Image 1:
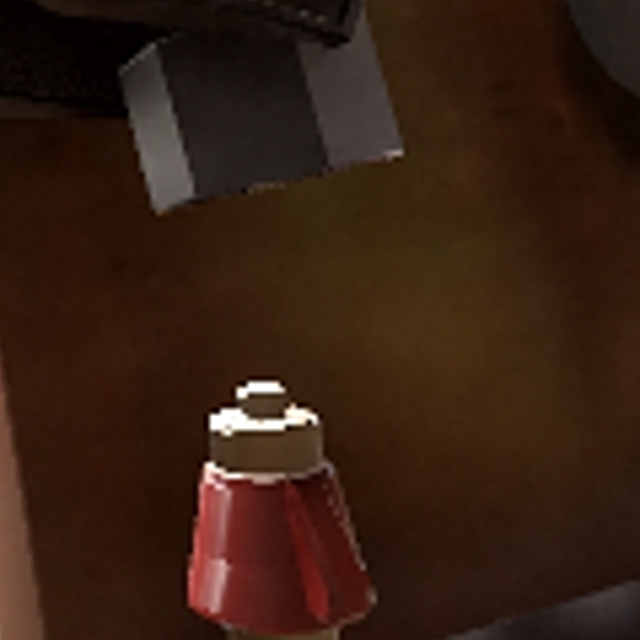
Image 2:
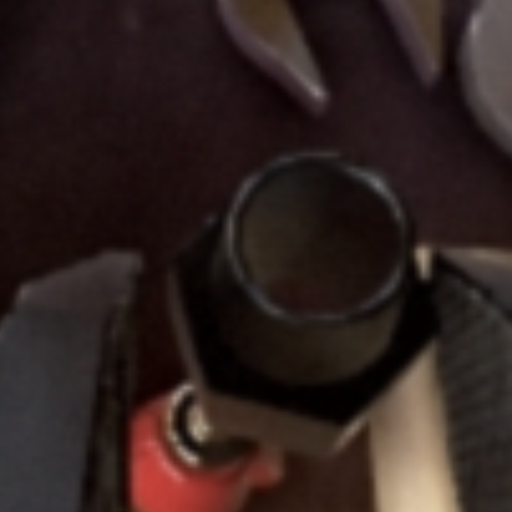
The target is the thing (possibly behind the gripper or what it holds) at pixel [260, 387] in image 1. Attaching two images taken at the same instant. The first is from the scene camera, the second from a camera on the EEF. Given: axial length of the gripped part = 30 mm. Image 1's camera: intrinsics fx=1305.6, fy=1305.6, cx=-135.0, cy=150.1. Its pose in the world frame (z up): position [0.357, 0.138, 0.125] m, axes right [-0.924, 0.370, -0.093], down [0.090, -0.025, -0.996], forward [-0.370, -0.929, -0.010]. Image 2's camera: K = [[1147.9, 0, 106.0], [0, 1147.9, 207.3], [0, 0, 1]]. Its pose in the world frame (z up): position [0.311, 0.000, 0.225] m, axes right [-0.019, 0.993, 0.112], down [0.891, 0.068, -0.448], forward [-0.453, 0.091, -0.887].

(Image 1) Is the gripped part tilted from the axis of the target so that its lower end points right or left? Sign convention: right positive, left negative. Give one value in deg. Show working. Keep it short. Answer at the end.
Lower end at (275, 184)
10 mm back along its center line: (249, 89)
If it were straight, that would be at (266, 86)
The difference has a component of 17.3 px left
At about 10.29 px/mm, that's 17.3 / 10.29 = 1.7 mm
Its top leans asin(1.7 / 10) = 10° that way, so its lower end points right
Answer: 10
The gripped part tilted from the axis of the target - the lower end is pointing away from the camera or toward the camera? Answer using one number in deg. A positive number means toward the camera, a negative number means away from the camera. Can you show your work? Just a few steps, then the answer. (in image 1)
If it were straight, the gripped part would be seen about 86° from end-on
It's seen about 91° from end-on
Its top leans 91 - 86 = 5° away from the camera, so its lower end points toward the camera
Answer: 5
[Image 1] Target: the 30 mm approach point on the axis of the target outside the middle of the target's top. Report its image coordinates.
(234, 98)
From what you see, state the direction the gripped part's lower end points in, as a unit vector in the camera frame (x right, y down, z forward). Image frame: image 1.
[0.23, 0.97, -0.12]
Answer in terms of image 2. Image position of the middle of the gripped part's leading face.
(288, 341)
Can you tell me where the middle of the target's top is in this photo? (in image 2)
(217, 414)
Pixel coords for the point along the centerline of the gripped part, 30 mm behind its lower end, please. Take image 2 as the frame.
(321, 236)
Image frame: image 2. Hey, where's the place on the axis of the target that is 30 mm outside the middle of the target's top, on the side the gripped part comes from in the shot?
(281, 322)
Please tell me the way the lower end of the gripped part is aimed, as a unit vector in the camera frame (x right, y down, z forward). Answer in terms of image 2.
[0.06, 0.38, 0.92]
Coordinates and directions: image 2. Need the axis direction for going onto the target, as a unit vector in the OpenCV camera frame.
[-0.11, 0.45, 0.89]
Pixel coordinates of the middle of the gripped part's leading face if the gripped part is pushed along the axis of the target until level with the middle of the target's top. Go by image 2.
(243, 402)
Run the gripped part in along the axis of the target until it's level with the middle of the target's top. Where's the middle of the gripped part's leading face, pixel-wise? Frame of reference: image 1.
(294, 389)
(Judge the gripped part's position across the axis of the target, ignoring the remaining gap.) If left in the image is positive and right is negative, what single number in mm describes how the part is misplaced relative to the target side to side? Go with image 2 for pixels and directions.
-3.2 mm
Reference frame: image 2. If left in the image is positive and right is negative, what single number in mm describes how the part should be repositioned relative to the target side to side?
+3.2 mm
